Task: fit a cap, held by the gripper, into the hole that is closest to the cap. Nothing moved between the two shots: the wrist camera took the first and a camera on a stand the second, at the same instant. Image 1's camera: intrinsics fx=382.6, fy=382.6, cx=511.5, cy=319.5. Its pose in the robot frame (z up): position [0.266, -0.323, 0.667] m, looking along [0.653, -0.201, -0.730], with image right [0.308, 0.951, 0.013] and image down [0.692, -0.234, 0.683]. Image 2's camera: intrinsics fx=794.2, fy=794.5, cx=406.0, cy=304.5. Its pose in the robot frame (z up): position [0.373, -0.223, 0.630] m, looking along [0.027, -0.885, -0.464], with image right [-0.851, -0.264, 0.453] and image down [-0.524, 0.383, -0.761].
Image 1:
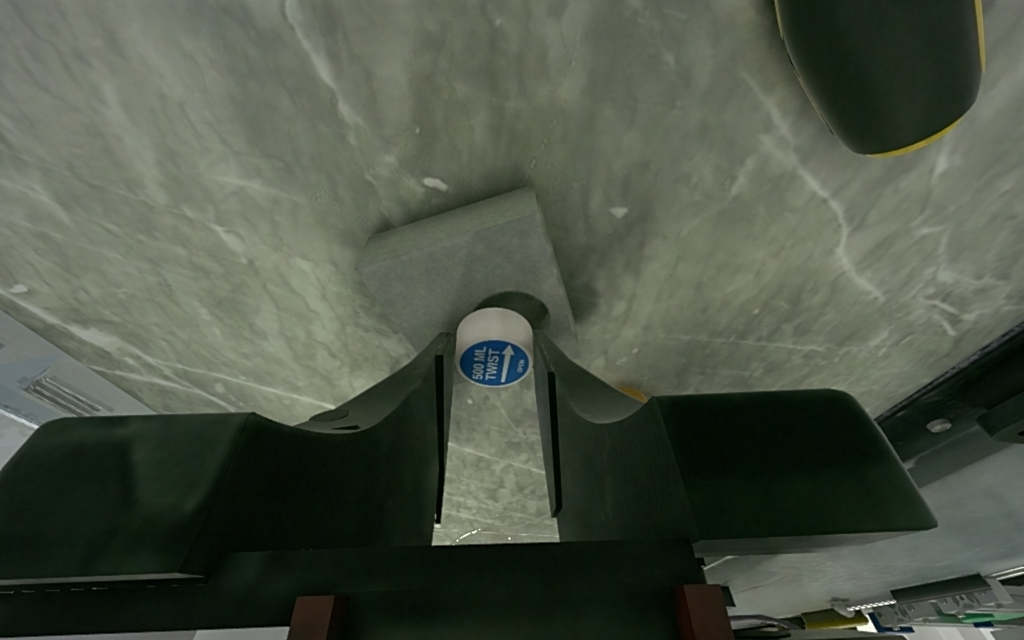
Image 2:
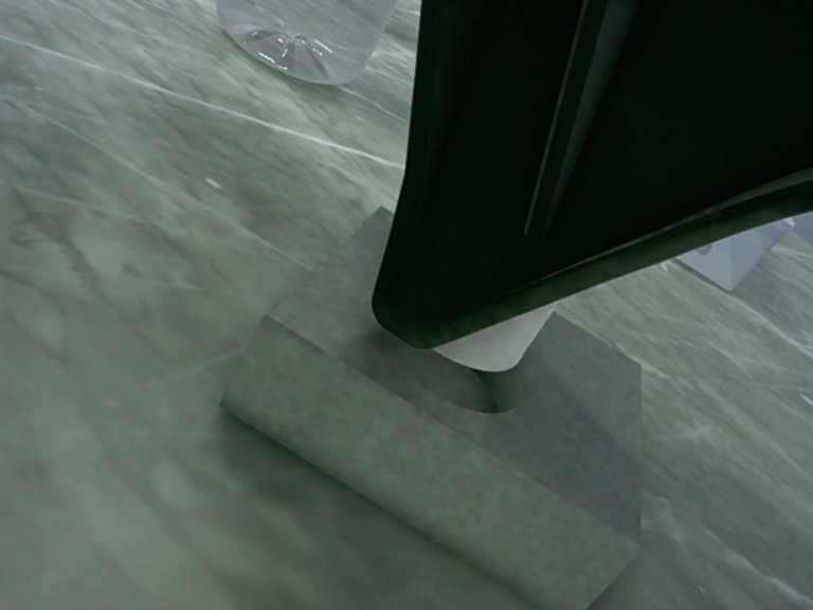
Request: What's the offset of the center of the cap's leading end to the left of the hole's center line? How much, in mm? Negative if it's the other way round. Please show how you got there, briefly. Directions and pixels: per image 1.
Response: Leading end at (494, 335), hole at (511, 322)
Gap along the axis ≈ 2.6 mm
Pushed straight in, it lands at (494, 331)
Its miss has a component of 16.0 px to the left
Scale that way ≈ 2.51 px/mm
Offset = 16.0 / 2.51 = 6.4 mm
Answer: 6.4
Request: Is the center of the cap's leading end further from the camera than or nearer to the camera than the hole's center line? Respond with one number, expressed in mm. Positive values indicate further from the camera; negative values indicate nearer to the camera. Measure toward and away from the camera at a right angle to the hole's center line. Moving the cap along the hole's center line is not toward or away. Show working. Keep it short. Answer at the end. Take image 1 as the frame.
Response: Image 1: leading end at (494, 335), hole at (511, 322)
Image 2: leading end at (454, 317), hole at (451, 352)
Let g be the gap along the axis, d the offset away from image 1's camera, and s the offset to the right in image 1
s ≈ -6.4 mm
In image 1 it looks 5.4 mm out along the axis: 0.69 g + 0.73 d + 0.02 s = 5.4
In image 2 it looks -3.2 mm across the axis (right is positive): -0.96 d - 0.27 s = -3.2
Solving: g = 2.6 mm, d = 5.1 mm
Answer: 5.1
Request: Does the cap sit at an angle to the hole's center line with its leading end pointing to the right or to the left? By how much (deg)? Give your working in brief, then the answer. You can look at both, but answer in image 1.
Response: Leading end at (494, 335)
10 mm back along its center line: (494, 354)
If it were straight, that would be at (494, 354)
The difference has a component of 0.3 px to the right
At about 2.65 px/mm, that's 0.3 / 2.65 = 0.1 mm
Its back end leans asin(0.1 / 10) = 1° that way, so its leading end points to the left
Answer: left, 1 degree
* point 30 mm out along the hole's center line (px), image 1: (512, 383)
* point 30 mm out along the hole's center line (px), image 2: (536, 222)
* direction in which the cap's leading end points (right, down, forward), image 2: [-0.45, 0.75, 0.48]
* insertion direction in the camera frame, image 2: [-0.45, 0.76, 0.46]
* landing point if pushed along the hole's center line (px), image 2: (447, 327)
